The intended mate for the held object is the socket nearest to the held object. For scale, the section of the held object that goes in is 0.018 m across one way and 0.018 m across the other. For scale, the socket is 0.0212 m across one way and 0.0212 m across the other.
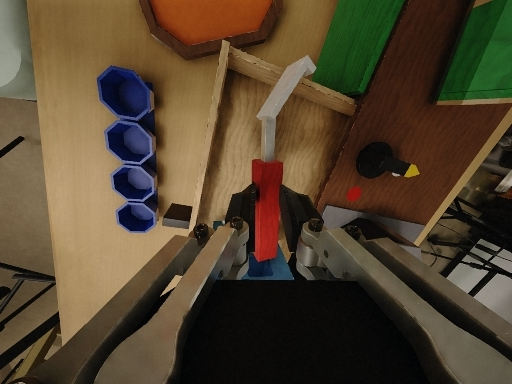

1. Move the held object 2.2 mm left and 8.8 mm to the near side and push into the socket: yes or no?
No. Swing the held object's back end 6° right, pivoting on its leading end. Twist it 11° clockwise, as seen from its back end. Then make that move, and slide it straight in.
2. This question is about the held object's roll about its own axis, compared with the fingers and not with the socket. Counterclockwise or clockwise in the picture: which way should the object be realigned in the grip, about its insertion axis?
clockwise
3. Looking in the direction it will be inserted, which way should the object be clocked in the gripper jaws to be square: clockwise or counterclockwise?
Clockwise
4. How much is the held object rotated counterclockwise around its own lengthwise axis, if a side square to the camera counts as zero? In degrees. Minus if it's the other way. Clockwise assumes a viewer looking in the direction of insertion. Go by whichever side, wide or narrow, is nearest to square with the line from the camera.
+24
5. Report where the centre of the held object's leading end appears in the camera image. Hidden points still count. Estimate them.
[263, 253]
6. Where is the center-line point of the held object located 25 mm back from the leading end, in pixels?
[264, 229]
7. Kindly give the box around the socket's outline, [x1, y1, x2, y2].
[245, 256, 274, 277]
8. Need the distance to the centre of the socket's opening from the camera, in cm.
15.7 cm
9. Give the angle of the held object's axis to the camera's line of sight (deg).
49
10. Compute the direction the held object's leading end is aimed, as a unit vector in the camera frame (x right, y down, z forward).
[-0.01, 0.93, 0.37]
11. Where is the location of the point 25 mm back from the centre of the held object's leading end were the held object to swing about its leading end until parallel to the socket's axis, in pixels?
[267, 229]
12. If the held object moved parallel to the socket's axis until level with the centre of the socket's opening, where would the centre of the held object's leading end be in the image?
[262, 259]
